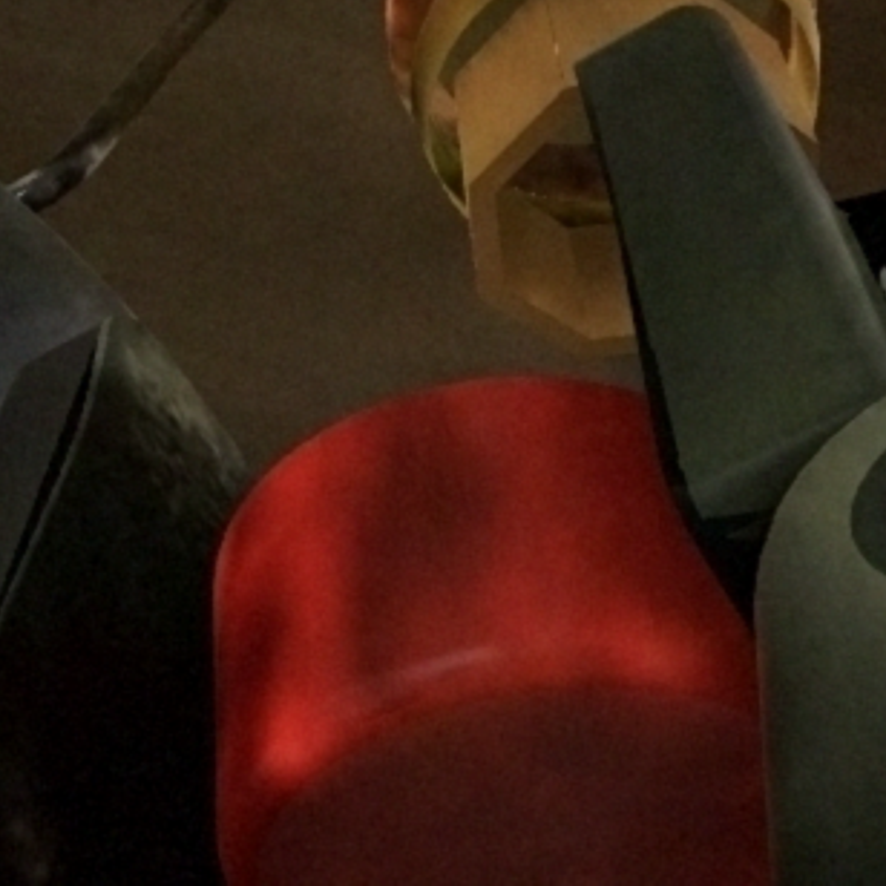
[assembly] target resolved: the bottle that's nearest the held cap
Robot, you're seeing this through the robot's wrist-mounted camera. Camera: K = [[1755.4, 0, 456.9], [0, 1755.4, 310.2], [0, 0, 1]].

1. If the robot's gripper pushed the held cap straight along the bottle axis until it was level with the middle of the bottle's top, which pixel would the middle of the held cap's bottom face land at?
(459, 248)

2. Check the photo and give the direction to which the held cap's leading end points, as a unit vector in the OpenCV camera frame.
[-0.11, -0.66, 0.74]

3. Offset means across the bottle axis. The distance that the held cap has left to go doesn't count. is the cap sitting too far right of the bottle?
no

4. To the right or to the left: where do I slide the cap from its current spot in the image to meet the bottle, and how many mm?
To the right, 9.9 mm

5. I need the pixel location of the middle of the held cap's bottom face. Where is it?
(500, 579)

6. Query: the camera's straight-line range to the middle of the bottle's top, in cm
9.4 cm

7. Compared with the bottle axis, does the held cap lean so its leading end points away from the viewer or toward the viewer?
toward

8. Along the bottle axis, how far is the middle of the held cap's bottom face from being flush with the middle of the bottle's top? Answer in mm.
23.0 mm

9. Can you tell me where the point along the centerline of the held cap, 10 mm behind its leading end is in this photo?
(532, 778)

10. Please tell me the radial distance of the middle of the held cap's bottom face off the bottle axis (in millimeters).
9.9 mm
